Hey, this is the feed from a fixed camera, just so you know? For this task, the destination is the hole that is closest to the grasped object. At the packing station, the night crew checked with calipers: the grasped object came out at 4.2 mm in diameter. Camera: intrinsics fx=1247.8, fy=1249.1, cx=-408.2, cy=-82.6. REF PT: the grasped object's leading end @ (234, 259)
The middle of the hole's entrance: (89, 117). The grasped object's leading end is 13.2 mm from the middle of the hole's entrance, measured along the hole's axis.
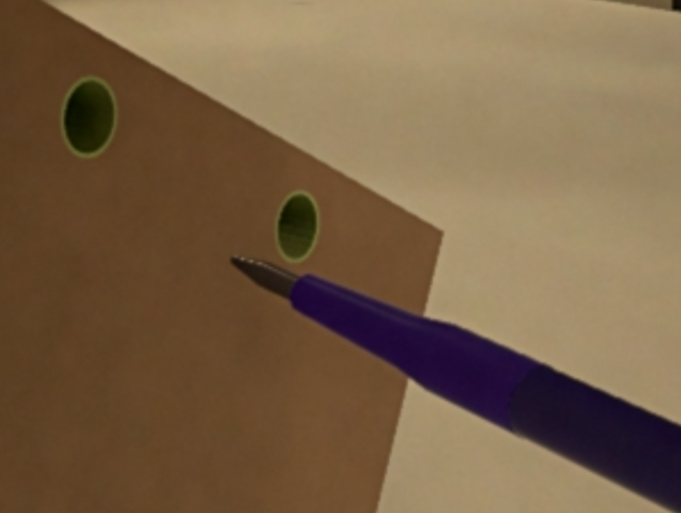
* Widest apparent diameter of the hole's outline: 74 px
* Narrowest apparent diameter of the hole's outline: 50 px
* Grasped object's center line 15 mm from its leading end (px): (452, 362)
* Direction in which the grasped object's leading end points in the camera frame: [-0.34, -0.13, 0.93]
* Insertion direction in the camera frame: [-0.47, -0.01, 0.88]
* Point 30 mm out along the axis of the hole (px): (527, 196)
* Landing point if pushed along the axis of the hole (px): (75, 217)
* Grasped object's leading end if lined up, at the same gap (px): (249, 146)

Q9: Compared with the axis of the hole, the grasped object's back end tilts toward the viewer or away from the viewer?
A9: Toward

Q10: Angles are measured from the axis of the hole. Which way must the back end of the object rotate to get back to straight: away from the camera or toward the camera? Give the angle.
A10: Away from the camera, 6.0°

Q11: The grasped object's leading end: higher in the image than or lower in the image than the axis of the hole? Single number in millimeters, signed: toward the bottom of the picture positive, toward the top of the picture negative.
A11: 8

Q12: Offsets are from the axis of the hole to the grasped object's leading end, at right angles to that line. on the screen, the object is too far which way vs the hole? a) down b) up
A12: a

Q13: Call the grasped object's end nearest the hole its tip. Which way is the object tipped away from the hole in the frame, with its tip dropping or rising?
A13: rising

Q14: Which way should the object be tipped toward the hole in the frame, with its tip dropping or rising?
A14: dropping
